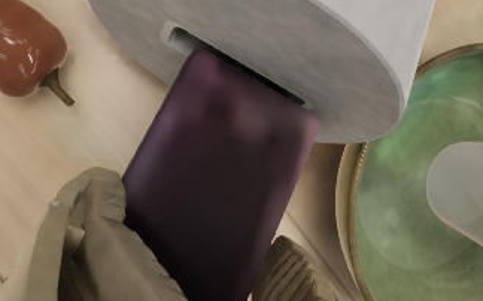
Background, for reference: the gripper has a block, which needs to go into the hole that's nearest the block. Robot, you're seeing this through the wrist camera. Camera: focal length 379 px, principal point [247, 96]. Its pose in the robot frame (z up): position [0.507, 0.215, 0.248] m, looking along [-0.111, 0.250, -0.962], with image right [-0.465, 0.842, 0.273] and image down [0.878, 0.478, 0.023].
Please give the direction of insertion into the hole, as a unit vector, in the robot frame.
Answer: [-0.97, 0.00, -0.24]
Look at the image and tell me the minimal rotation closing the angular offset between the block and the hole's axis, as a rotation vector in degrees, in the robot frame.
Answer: [0, -6, 0]
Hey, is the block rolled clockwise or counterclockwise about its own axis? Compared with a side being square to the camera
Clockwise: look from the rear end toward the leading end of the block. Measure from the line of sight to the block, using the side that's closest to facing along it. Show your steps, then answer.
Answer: Across its leading end, its midline runs from [194, 49] to [313, 119]
Square to the camera, that would run from [192, 55] to [320, 117]
So it's rolled about 16° clockwise
=> Clockwise
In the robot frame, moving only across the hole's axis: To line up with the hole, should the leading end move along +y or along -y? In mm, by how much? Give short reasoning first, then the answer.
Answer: Move right ≈ -10.5 mm, along [-0.06, 0.97, 0.24]
Move farther from the camera ≈ 0.0 mm, along [0.24, 0.24, -0.94]
y: -10.5 × 0.97 + 0.0 × 0.24 = -10.2 mm
=> 10.2 mm -y
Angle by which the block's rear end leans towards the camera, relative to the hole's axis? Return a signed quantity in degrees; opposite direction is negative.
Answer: -6
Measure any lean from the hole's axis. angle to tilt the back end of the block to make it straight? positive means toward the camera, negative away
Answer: +6°
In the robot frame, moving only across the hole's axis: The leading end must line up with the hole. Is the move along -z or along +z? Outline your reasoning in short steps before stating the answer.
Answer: Move right ≈ -10.5 mm, along [-0.06, 0.97, 0.24]
Move farther from the camera ≈ 0.0 mm, along [0.24, 0.24, -0.94]
z: -10.5 × 0.24 + 0.0 × -0.94 = -2.5 mm
=> -z
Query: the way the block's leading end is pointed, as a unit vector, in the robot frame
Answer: [-0.99, 0.00, -0.14]
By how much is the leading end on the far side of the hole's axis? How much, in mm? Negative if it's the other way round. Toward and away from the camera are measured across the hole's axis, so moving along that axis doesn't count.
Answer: 0.0
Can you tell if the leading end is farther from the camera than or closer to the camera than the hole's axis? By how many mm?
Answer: 0.0 mm
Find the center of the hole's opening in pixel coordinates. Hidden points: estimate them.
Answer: [235, 72]
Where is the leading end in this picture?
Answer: [256, 86]
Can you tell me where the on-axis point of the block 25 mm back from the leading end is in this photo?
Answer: [231, 138]
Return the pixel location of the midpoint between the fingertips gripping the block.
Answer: [188, 224]
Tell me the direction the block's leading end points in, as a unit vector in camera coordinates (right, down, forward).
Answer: [0.42, -0.87, 0.24]
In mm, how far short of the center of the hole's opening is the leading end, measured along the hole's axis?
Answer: 1.7 mm
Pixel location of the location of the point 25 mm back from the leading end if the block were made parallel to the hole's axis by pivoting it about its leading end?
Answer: [233, 138]
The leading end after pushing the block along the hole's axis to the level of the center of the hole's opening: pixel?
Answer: [258, 82]
